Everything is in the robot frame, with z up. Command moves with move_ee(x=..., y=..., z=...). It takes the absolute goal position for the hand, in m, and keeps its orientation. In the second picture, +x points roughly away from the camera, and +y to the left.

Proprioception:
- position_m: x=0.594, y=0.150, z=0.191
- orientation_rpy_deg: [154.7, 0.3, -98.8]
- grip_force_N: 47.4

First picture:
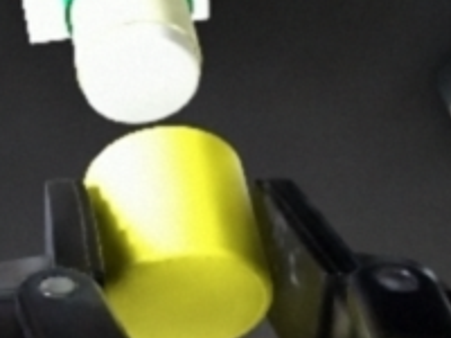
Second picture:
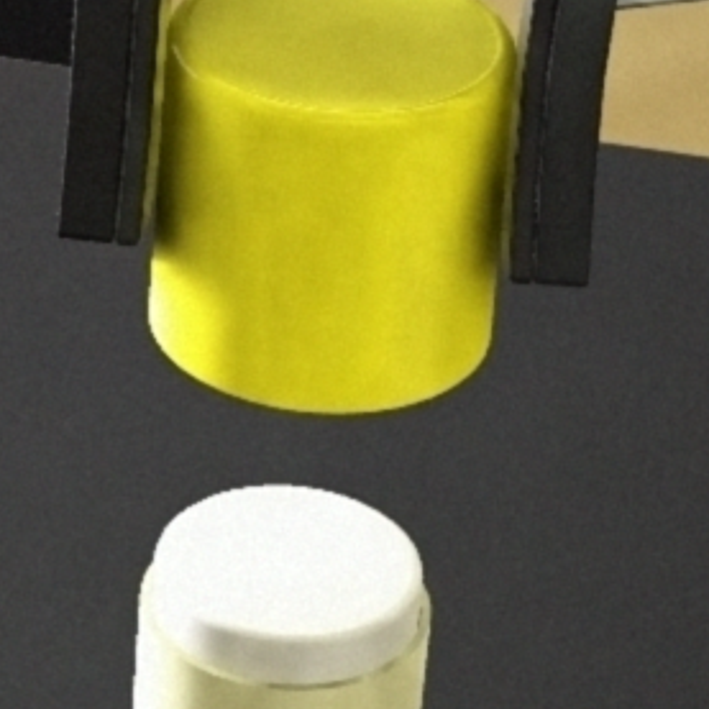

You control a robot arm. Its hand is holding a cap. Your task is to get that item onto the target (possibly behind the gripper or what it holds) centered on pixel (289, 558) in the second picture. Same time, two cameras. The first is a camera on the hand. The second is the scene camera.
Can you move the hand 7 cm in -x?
move_ee(x=0.524, y=0.150, z=0.191)
